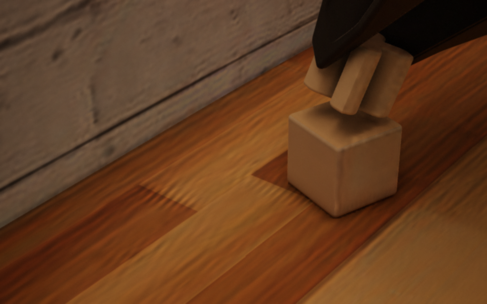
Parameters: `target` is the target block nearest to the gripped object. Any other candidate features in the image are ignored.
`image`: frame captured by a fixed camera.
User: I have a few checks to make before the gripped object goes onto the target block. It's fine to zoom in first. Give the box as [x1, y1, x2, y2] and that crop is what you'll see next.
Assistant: [220, 20, 410, 210]
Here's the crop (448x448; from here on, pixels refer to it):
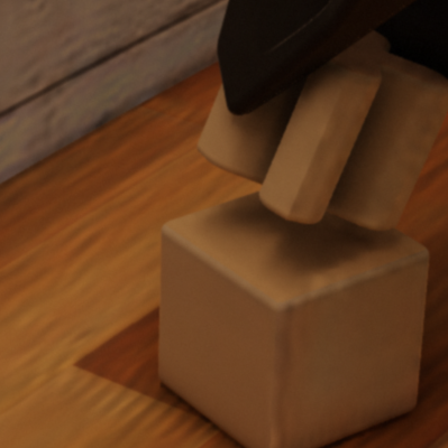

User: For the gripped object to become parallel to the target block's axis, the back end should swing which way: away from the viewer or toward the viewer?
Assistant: Toward

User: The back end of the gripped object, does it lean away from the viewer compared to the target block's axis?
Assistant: Yes

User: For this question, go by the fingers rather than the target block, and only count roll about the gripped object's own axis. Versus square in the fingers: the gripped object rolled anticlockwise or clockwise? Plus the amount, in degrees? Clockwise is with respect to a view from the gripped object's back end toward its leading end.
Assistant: 3 degrees anticlockwise

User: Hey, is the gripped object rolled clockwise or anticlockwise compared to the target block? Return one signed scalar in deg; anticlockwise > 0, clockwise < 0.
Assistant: 0

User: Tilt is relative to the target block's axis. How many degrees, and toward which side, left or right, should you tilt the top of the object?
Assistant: 19 degrees, left

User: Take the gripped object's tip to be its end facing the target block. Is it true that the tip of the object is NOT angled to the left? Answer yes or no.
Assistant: no

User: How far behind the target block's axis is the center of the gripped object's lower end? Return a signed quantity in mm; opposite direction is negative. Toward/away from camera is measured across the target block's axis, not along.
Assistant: 0.1

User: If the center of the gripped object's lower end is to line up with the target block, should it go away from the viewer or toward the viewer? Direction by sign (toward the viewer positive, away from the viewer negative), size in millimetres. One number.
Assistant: 0.1
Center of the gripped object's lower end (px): (294, 191)
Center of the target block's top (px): (294, 233)
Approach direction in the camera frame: [0.01, 0.86, 0.52]
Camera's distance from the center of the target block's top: 35.7 cm
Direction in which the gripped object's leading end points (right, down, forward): [-0.34, 0.87, 0.36]
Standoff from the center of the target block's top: 7.3 mm
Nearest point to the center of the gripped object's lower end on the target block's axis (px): (296, 191)
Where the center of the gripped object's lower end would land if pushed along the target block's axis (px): (292, 232)
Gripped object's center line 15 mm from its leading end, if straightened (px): (299, 102)
